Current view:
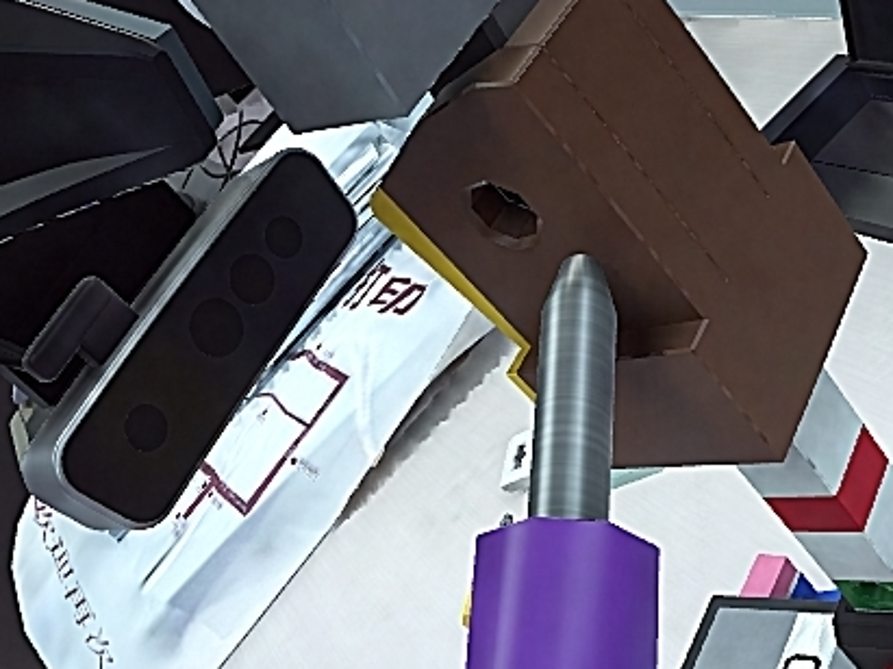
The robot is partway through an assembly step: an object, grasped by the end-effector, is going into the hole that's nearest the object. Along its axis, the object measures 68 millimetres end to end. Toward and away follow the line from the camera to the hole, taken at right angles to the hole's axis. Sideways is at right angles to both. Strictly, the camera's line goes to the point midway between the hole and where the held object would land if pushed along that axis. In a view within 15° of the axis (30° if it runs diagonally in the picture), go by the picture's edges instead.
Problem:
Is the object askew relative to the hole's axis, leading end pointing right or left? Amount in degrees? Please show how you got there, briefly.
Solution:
Leading end at [581, 264]
30 mm back along its center line: [566, 553]
If it were straight, that would be at [436, 520]
The difference has a component of 126.6 px right
At about 11.81 px/mm, that's 126.6 / 11.81 = 10.7 mm
Its tail end leans asin(10.7 / 30) = 21° that way, so its leading end points left
Answer: left, 21°
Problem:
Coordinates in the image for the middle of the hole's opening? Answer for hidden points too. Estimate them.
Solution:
[500, 215]
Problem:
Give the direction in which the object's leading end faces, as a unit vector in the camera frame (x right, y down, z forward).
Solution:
[0.04, -0.91, 0.41]
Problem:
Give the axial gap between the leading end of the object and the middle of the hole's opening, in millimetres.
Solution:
2.2 mm
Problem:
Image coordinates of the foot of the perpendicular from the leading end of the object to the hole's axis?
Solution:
[490, 231]
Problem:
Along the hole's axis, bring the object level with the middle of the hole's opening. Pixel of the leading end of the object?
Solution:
[591, 247]
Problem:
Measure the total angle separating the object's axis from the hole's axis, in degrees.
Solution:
22°
